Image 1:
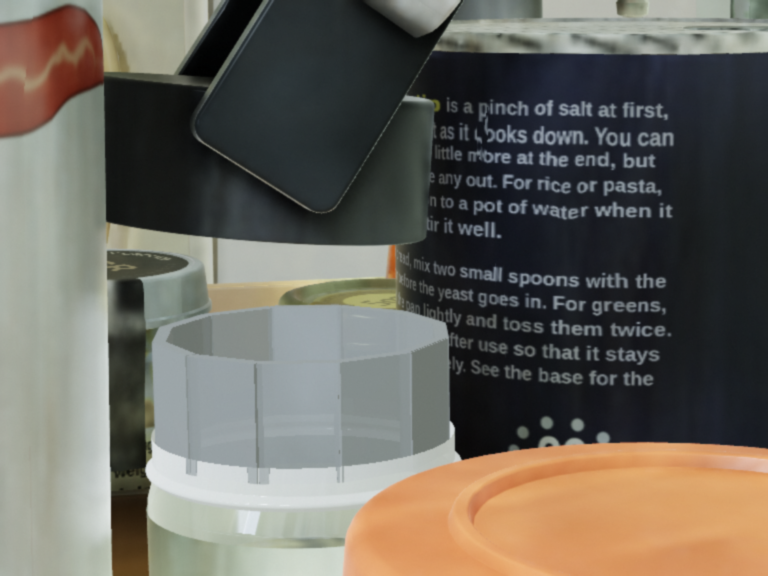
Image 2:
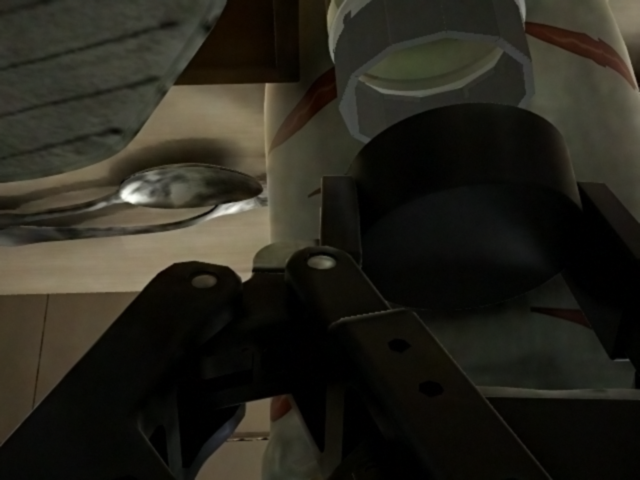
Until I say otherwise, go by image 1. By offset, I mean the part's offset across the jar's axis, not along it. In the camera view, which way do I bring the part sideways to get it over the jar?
To the right
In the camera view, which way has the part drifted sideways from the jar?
To the left
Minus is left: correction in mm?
7 mm
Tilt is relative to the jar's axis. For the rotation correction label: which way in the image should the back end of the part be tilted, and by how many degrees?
Left, 6°
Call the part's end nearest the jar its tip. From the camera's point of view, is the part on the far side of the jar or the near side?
The near side
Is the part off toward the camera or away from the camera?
toward the camera
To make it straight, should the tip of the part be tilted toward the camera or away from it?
The tip should be tilted 2° away from the camera.
